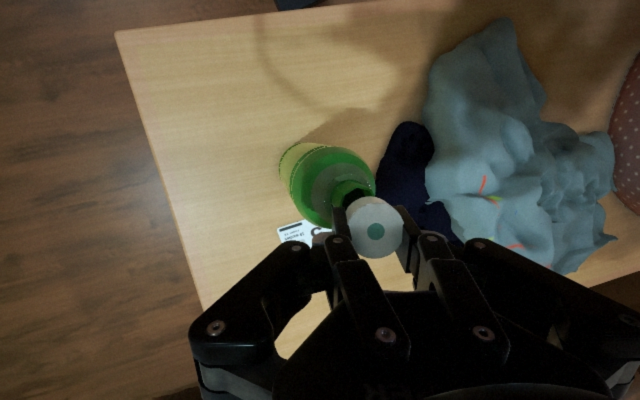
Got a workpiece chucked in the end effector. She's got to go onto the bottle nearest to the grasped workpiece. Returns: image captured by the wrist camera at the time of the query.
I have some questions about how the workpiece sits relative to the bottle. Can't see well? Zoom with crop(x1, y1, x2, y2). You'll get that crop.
crop(310, 170, 410, 270)
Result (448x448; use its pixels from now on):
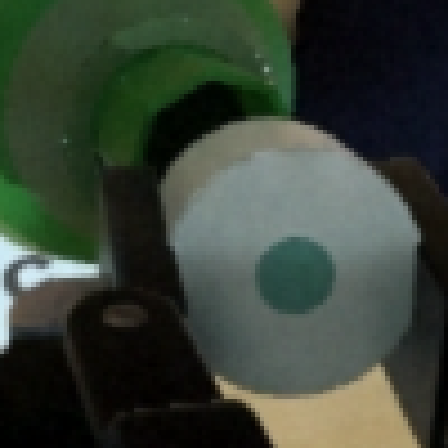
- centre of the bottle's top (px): [217, 159]
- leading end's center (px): [262, 230]
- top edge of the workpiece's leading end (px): [265, 116]
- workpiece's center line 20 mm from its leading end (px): [294, 274]
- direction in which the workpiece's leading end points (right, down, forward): [-0.02, -0.18, 0.98]
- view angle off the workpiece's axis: 18°
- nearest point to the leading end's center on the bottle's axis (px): [236, 171]
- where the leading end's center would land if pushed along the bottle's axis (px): [243, 216]
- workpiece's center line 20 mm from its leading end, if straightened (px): [327, 280]
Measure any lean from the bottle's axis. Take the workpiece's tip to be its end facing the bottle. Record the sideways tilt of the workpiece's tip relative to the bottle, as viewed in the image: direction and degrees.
Right, 11°
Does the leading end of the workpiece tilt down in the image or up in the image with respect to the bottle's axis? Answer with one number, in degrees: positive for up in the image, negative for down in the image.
-2
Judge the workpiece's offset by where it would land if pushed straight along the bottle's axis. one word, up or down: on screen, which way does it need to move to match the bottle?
up
